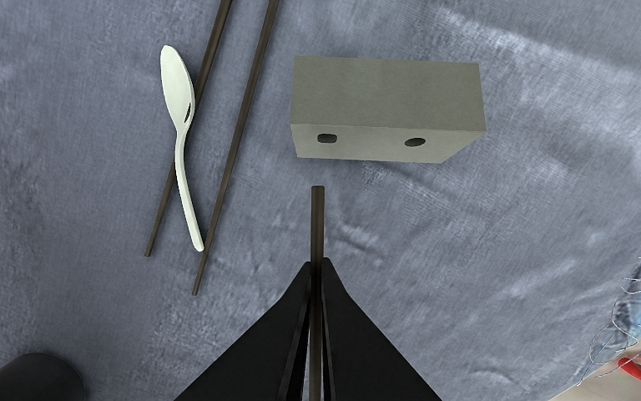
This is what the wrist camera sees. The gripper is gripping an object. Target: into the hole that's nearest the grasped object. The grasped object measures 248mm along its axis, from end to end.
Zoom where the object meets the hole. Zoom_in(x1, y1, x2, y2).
zoom_in(240, 110, 390, 260)
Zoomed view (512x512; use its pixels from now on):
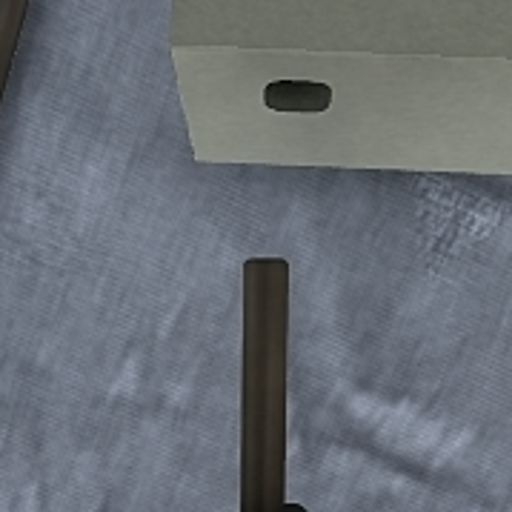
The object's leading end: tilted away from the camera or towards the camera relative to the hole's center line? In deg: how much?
Towards, 15 degrees
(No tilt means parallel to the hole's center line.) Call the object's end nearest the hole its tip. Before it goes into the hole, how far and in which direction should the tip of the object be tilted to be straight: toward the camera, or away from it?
15° away from the camera
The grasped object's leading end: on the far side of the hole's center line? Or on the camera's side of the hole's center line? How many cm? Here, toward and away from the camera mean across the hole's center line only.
Camera's side, 0.3 cm
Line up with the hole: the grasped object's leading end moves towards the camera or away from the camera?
Away
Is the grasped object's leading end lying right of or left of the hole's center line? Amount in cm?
Left, 0.4 cm
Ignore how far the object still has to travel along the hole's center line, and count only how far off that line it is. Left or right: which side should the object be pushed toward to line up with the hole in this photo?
right
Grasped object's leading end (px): (265, 258)
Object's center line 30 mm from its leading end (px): (262, 475)
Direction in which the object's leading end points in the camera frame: [0.02, -1.00, -0.06]
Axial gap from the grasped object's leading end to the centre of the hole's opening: 2.5 cm
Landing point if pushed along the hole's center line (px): (273, 86)
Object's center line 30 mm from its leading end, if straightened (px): (255, 483)
